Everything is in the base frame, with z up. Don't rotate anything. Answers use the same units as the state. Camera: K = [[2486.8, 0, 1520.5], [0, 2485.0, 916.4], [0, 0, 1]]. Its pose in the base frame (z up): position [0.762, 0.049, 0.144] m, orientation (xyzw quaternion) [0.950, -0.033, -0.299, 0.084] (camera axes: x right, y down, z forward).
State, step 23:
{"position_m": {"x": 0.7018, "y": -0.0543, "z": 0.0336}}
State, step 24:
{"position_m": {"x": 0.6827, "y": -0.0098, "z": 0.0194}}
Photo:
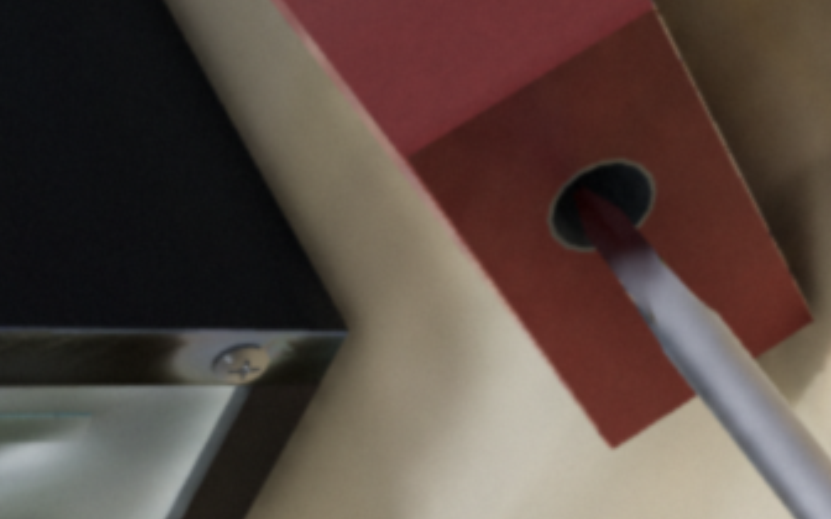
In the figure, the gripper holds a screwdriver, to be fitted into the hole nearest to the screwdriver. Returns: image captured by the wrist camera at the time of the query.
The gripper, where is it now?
{"x": 0.6827, "y": -0.0098, "z": 0.0194}

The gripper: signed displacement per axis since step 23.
{"x": -0.0191, "y": 0.0445, "z": -0.0142}

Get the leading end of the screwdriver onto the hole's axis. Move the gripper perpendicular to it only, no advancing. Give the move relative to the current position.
{"x": -0.0014, "y": -0.0012, "z": -0.0032}
